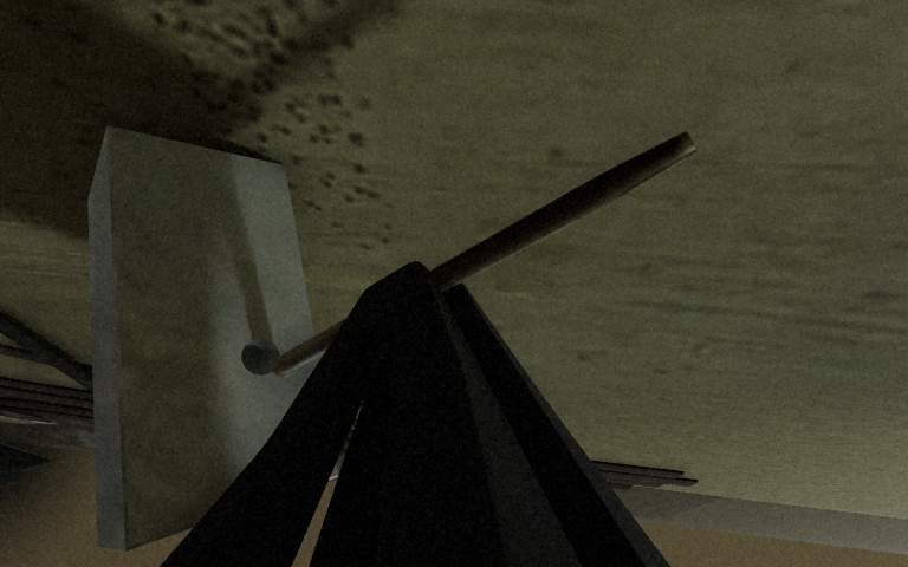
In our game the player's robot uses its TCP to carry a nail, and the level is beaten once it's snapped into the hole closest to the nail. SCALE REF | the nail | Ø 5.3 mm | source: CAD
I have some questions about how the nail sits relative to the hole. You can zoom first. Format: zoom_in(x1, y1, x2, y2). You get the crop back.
zoom_in(200, 270, 370, 440)
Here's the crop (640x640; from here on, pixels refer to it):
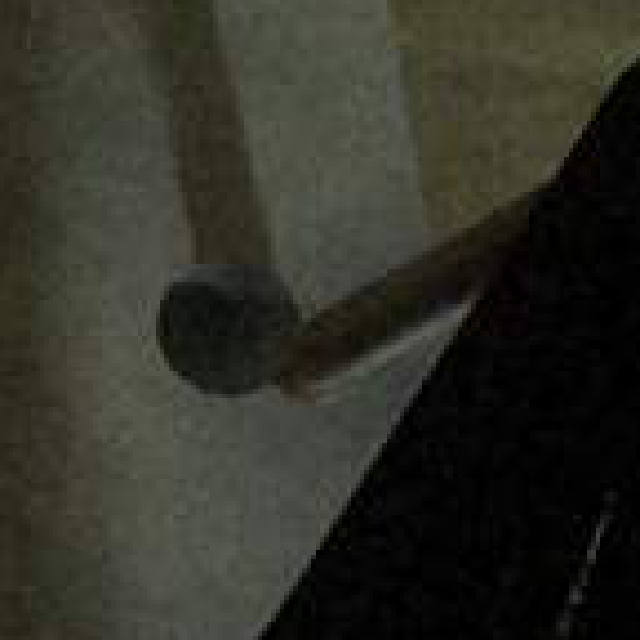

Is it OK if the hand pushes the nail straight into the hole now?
No. Tilt the nail's back end 11 deg left and 9 deg down in the image, pivoting on its leading end. Shift the nail 3.5 mm left and 2.8 mm up in the image. Then push it straight in.

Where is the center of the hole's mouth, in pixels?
[231, 326]

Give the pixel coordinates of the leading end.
[294, 368]

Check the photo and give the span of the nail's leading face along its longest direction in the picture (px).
84 px

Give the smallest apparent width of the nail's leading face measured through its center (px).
70 px

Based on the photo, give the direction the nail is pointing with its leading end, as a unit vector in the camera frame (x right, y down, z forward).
[-0.80, 0.43, 0.43]

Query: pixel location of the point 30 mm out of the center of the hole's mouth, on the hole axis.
[452, 177]

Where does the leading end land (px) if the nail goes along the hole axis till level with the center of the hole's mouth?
[275, 380]

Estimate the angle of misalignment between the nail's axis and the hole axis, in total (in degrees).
14 deg
